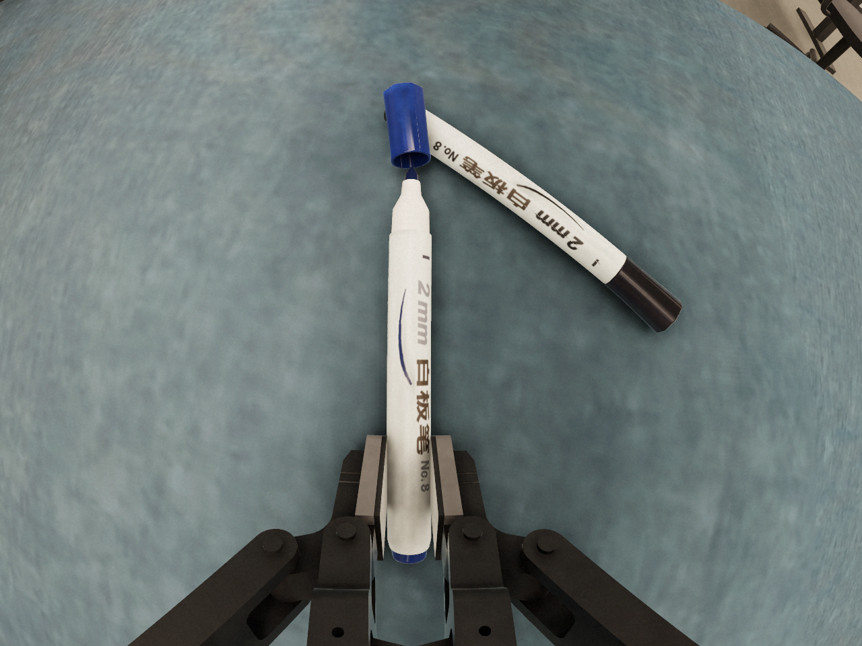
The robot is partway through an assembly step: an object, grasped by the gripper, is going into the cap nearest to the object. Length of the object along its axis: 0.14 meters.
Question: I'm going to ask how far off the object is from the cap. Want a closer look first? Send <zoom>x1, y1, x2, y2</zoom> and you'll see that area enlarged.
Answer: <zoom>340, 110, 470, 240</zoom>
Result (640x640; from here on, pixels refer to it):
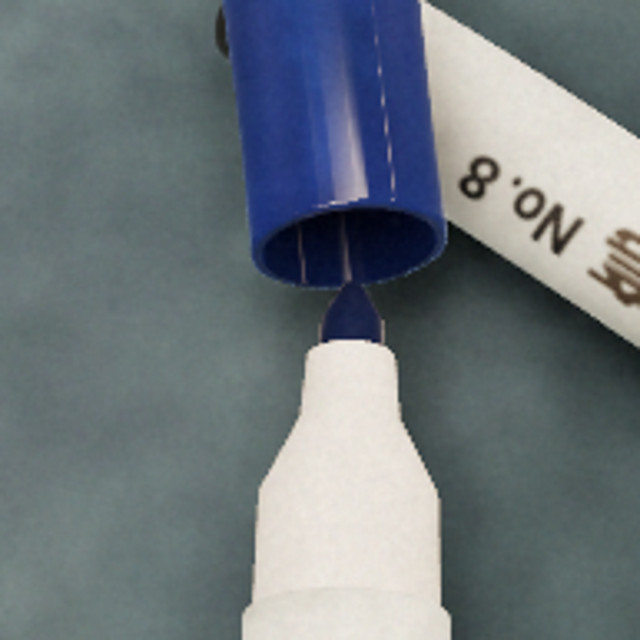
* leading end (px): (352, 285)
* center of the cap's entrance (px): (349, 248)
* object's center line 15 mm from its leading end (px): (348, 471)
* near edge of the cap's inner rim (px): (345, 209)
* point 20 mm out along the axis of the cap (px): (378, 495)
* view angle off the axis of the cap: 64 deg
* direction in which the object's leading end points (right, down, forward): [0.00, -1.00, 0.08]
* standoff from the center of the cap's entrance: 3.0 mm
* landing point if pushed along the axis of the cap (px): (348, 249)
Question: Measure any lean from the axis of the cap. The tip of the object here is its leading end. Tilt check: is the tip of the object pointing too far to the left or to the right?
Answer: right
